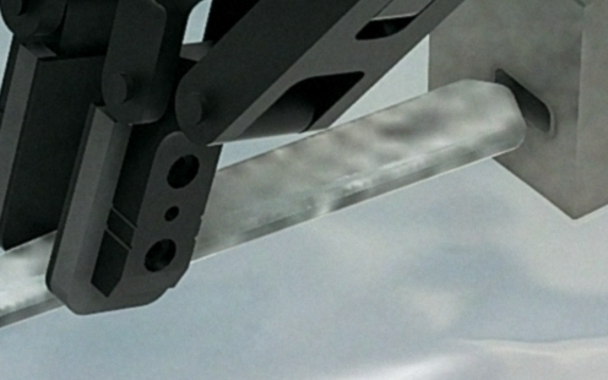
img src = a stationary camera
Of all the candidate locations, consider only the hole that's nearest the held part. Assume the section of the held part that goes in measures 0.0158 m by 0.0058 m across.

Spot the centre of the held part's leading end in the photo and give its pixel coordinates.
(514, 102)
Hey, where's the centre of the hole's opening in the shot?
(522, 100)
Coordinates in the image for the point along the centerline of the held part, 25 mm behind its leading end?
(403, 143)
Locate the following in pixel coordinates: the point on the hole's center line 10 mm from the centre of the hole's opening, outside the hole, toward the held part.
(478, 119)
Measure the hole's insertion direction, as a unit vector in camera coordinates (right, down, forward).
[0.79, -0.36, 0.49]
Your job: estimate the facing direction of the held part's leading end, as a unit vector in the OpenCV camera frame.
[0.78, -0.31, 0.54]
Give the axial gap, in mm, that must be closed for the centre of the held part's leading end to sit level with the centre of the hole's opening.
1.6 mm
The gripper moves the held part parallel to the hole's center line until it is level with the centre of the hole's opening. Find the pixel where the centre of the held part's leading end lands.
(521, 99)
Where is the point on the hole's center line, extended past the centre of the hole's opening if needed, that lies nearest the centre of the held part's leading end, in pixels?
(515, 103)
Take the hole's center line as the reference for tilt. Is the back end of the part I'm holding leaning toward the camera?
Yes.
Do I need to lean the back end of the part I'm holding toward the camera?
No.
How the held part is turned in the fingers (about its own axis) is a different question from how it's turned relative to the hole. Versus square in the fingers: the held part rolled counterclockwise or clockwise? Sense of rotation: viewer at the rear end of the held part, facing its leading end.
Clockwise
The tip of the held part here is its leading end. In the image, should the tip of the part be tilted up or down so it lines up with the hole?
up
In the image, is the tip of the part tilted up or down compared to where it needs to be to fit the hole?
down
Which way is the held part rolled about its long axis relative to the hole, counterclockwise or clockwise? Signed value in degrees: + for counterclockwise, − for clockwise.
-15
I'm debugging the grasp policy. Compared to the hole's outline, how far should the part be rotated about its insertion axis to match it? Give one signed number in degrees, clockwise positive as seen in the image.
-15°
